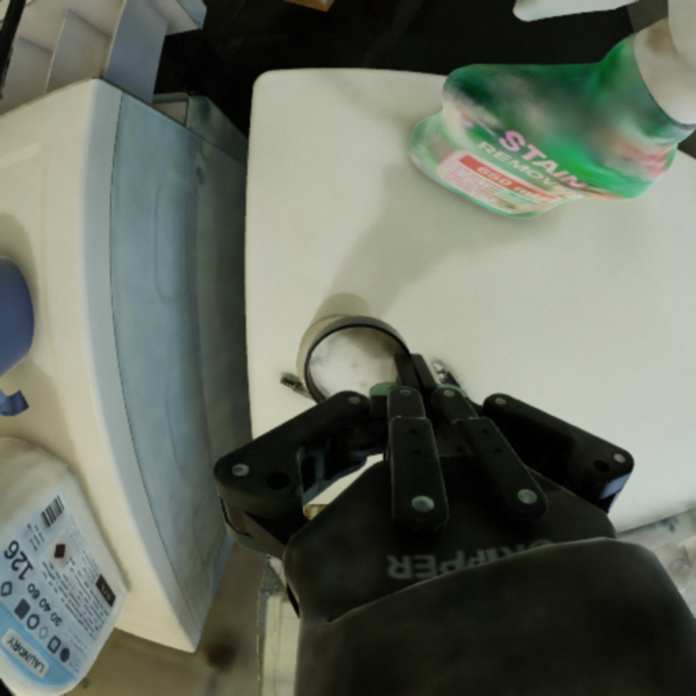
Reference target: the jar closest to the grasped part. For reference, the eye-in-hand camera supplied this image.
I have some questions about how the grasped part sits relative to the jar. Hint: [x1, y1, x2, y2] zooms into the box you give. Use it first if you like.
[240, 270, 450, 480]
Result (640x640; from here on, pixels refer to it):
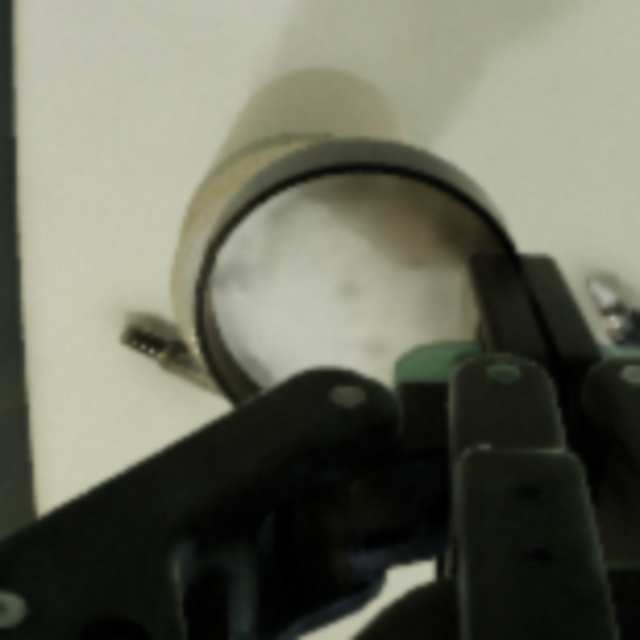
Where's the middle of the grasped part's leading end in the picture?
[361, 285]
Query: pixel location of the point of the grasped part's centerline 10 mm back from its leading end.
[362, 312]
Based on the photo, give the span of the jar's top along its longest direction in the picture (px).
264 px
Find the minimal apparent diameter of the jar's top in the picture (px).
244 px
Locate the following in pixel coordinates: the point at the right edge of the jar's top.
[434, 300]
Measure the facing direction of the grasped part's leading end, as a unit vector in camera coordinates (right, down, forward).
[0.00, -0.38, 0.93]
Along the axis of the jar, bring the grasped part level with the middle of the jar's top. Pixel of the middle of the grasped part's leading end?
[361, 279]
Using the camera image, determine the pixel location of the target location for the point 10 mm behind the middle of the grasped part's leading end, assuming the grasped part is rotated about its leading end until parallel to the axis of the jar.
[362, 307]
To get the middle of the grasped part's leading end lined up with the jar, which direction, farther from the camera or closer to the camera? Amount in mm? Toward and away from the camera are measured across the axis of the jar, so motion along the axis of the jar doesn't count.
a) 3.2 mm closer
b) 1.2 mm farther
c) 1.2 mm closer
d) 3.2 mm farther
d
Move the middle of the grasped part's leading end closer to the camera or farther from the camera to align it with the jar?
Farther
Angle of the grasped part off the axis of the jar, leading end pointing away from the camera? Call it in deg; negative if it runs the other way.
-5
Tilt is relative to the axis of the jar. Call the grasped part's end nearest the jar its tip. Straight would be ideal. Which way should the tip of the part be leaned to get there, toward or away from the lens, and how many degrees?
Away from the lens, 5°
